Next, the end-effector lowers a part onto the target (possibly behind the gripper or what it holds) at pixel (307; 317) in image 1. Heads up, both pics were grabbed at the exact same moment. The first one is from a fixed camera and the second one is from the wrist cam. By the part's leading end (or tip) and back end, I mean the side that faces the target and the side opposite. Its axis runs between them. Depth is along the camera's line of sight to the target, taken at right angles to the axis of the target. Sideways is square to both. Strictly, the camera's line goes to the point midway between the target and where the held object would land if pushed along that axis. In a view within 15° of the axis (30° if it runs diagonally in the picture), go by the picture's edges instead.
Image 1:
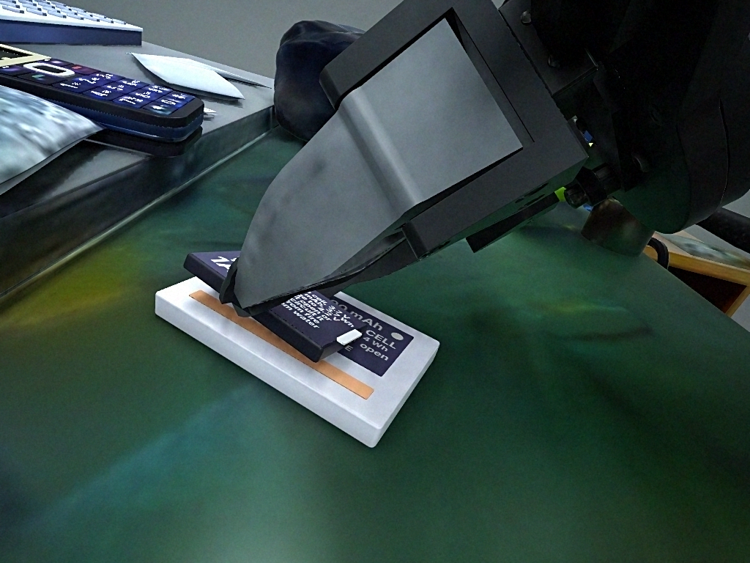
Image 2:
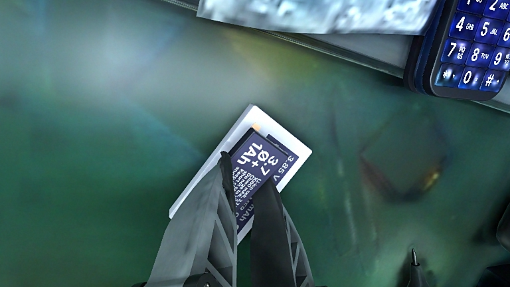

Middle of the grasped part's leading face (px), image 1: [277, 304]
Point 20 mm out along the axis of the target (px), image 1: [318, 267]
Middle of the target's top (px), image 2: [244, 183]
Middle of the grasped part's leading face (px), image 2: [239, 172]
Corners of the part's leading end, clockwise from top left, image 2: [250, 125], [285, 151], [229, 211], [188, 195]
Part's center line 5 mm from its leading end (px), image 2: [242, 178]
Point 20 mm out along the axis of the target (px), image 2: [253, 200]
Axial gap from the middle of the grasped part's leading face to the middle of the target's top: 7 mm
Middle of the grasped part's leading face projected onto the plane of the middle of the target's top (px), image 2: [236, 167]
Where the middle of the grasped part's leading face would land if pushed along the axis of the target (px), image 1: [274, 323]
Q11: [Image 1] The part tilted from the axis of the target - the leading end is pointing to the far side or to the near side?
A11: Near side
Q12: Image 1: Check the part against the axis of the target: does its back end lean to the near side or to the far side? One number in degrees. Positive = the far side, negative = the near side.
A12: 10
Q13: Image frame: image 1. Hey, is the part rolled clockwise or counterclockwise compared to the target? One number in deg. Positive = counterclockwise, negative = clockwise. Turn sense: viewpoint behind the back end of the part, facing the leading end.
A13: -1
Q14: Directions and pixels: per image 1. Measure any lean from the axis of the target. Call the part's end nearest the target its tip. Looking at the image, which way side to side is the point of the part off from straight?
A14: Left
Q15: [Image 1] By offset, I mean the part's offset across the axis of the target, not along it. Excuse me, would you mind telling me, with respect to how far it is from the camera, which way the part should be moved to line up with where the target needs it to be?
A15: Farther from the camera
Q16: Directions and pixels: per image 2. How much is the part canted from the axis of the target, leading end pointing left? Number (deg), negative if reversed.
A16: 1
